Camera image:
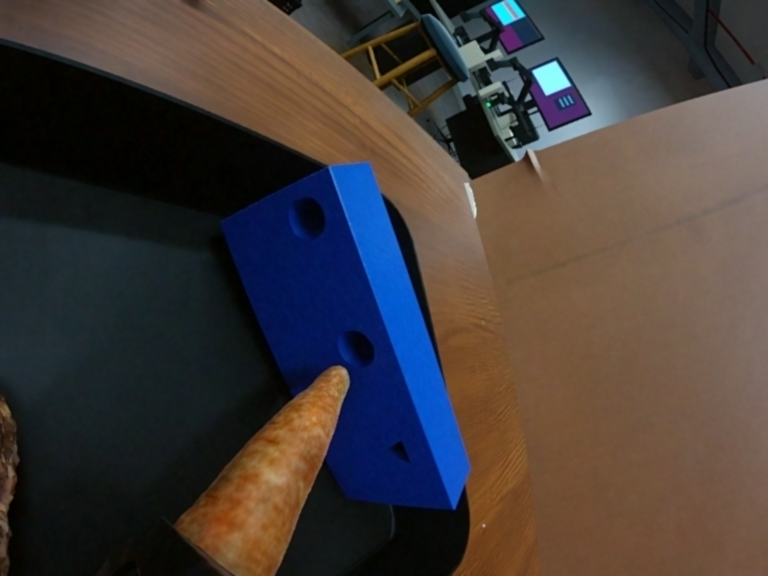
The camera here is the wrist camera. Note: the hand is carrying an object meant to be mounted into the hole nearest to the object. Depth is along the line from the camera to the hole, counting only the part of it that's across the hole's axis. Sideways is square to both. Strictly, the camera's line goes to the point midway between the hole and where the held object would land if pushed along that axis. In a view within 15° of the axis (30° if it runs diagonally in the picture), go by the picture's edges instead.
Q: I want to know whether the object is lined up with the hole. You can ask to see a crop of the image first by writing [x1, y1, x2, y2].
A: [180, 270, 370, 460]
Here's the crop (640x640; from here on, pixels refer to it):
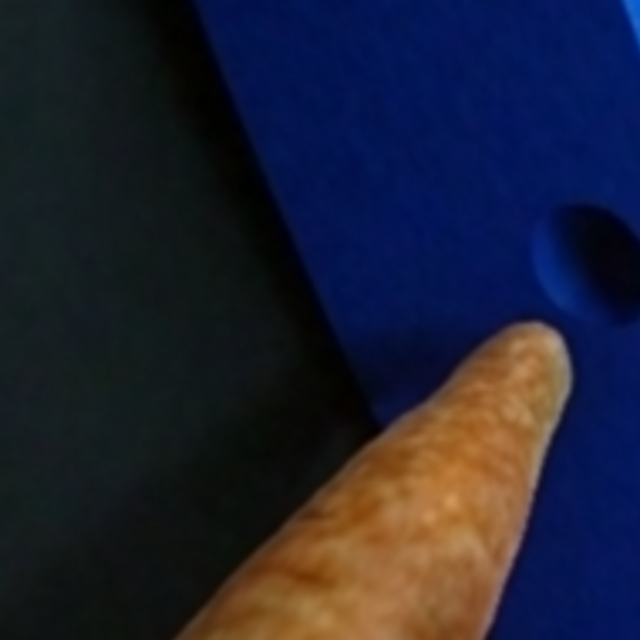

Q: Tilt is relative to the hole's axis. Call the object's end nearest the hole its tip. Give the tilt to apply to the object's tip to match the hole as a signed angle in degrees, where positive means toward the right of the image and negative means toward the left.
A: +9.1°

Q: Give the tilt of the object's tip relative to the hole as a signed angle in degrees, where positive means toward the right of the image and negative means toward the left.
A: -9.1°

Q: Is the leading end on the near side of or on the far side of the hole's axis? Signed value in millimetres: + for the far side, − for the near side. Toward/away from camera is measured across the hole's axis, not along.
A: 6.8
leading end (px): (545, 336)
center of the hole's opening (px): (591, 266)
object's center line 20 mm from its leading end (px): (458, 475)
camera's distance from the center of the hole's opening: 12.0 cm
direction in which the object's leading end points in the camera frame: [0.29, -0.43, 0.86]
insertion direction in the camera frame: [0.42, -0.34, 0.85]
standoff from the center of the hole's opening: 4.3 mm
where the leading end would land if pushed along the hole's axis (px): (567, 314)
